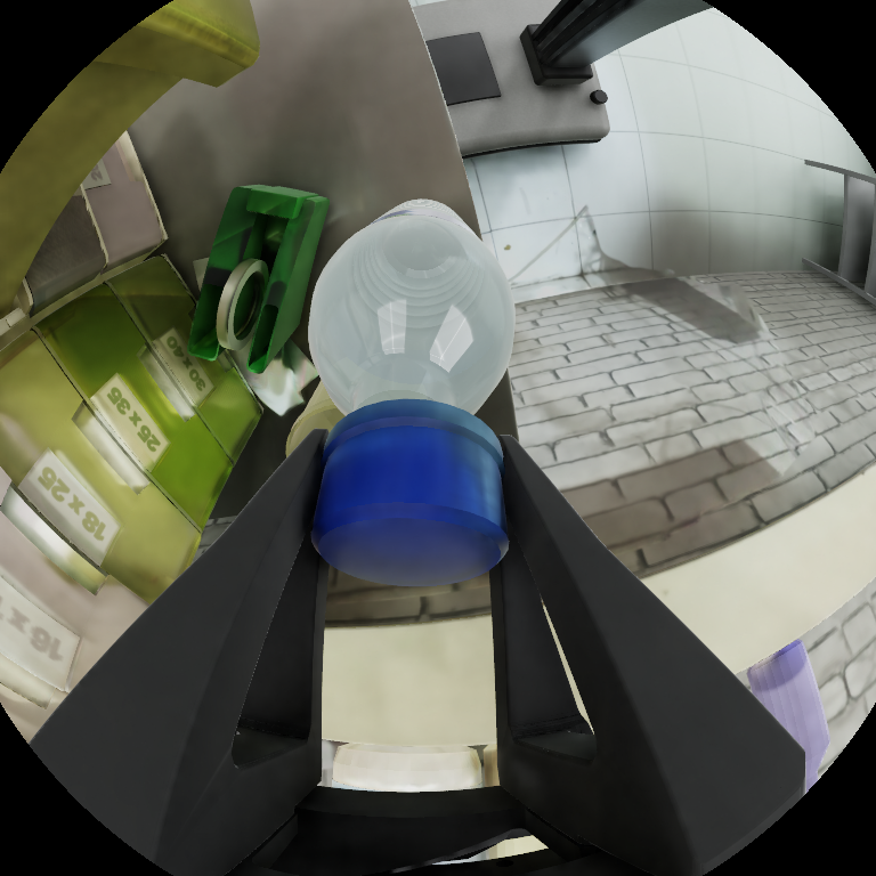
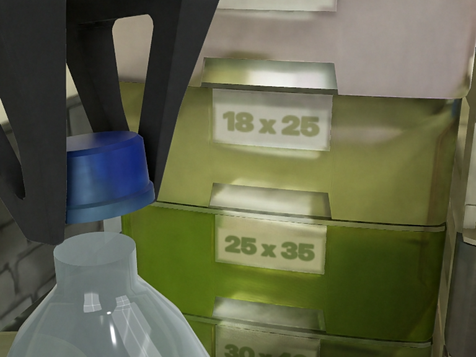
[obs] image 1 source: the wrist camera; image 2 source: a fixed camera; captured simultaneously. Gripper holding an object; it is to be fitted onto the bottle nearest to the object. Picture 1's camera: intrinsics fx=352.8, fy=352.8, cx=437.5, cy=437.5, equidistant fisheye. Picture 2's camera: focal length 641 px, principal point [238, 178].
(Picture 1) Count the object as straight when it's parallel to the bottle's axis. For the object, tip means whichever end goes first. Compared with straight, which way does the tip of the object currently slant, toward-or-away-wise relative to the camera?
Toward the camera
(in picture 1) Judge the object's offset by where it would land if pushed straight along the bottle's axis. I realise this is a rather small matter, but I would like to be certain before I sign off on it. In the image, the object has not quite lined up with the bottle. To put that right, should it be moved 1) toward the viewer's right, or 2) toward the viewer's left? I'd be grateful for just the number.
2
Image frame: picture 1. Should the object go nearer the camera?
No
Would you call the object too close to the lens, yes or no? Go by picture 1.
Yes
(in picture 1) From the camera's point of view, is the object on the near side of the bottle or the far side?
The near side.
